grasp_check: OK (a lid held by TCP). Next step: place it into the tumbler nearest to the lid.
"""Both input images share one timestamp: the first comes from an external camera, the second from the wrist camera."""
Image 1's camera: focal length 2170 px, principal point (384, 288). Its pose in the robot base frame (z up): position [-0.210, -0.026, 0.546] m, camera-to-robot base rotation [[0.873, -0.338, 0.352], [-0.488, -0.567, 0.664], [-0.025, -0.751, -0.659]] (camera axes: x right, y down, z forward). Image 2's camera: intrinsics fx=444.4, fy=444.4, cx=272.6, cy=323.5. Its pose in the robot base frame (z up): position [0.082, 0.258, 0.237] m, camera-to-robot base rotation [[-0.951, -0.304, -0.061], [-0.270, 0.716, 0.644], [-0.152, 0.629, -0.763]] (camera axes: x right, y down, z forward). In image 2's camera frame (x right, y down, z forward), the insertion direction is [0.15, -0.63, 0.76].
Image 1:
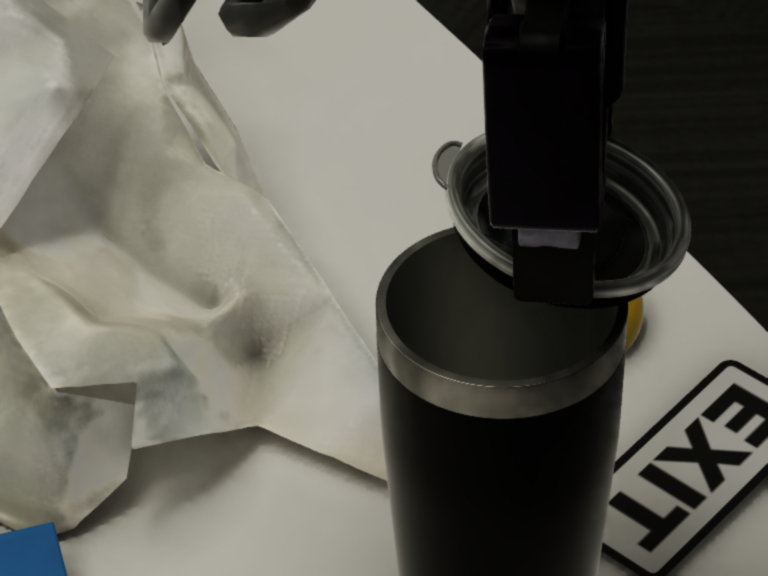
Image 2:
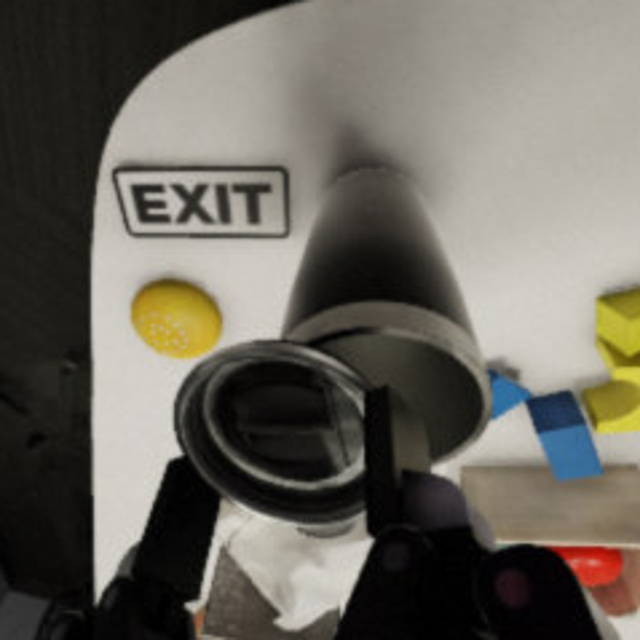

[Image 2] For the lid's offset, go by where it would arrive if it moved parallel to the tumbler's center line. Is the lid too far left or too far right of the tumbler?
left
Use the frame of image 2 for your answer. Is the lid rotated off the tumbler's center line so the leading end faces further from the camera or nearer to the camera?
Further
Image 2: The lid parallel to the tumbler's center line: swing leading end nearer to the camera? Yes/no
Yes
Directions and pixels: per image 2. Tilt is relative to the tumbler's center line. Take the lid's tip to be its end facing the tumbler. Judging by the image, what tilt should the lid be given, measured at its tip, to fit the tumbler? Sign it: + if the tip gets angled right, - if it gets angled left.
-6°
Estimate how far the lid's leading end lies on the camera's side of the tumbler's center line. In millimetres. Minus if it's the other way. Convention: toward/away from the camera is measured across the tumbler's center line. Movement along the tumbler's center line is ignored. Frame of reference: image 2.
-1.0
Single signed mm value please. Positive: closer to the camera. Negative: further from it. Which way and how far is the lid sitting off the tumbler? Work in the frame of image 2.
-1.0
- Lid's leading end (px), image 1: (560, 232)
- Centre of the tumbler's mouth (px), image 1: (501, 300)
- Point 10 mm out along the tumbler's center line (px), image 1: (502, 273)
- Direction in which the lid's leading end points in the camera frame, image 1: [-0.18, 0.72, 0.67]
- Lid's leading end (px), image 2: (289, 422)
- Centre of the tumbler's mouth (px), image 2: (374, 410)
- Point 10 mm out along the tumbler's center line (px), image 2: (375, 436)
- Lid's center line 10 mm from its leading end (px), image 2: (281, 444)
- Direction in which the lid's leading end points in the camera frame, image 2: [0.27, -0.47, 0.84]
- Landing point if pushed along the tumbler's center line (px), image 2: (291, 405)
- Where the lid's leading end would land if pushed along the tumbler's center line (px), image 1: (559, 251)
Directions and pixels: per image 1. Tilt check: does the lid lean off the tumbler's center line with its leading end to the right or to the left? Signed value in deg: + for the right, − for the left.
-12
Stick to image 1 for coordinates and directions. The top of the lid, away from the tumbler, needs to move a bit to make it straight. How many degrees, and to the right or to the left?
12° to the left
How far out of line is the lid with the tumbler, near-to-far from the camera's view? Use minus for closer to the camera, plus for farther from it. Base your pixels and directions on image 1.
+21.9 mm
